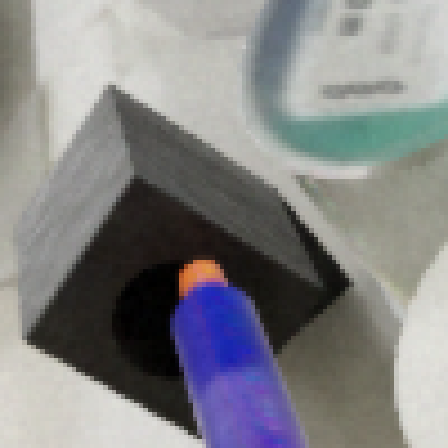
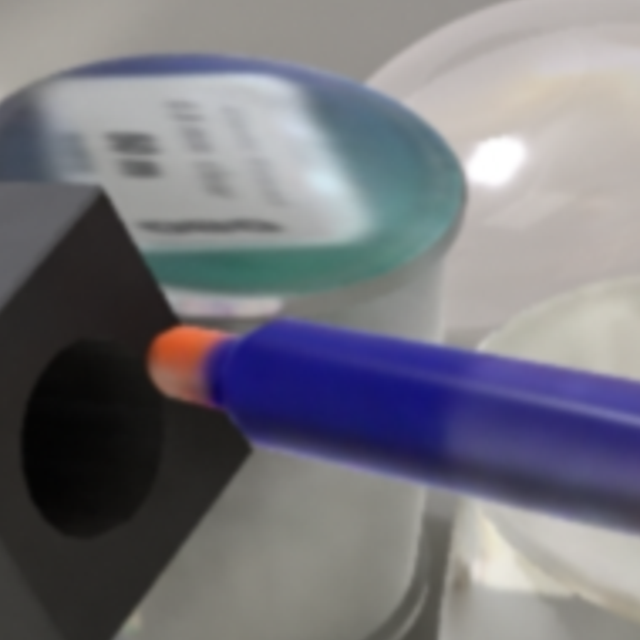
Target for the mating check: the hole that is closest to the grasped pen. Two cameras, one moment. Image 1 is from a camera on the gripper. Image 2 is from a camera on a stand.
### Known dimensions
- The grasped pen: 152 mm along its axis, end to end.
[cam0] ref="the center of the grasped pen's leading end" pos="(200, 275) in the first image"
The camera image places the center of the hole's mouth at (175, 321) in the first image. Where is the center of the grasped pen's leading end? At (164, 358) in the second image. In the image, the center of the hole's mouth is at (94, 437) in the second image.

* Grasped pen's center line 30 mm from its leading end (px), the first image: (243, 401)
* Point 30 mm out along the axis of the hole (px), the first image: (204, 428)
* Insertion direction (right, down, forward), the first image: [-0.13, -0.48, 0.87]
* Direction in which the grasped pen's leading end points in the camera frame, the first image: [-0.16, -0.55, 0.82]
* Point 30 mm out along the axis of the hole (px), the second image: (396, 471)
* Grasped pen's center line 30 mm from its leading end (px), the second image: (471, 424)
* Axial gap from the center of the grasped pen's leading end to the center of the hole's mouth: 3.0 mm
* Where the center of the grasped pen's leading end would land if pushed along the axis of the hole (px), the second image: (136, 356)
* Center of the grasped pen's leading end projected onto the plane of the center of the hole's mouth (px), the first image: (197, 266)
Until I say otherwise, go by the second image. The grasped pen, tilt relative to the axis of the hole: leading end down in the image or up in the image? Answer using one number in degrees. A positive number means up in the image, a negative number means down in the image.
+5
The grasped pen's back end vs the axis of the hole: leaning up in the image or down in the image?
Down
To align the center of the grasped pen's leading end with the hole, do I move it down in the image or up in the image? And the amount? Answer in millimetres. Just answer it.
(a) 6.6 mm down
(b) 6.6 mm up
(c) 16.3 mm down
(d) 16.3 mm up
a
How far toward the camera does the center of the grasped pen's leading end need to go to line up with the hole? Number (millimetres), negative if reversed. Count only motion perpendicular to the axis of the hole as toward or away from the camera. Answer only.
+3.8
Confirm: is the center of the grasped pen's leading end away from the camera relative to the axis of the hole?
Yes
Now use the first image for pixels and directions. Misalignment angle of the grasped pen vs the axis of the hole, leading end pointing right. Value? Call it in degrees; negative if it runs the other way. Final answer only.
-1
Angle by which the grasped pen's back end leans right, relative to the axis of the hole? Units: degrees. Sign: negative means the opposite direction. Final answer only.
+1
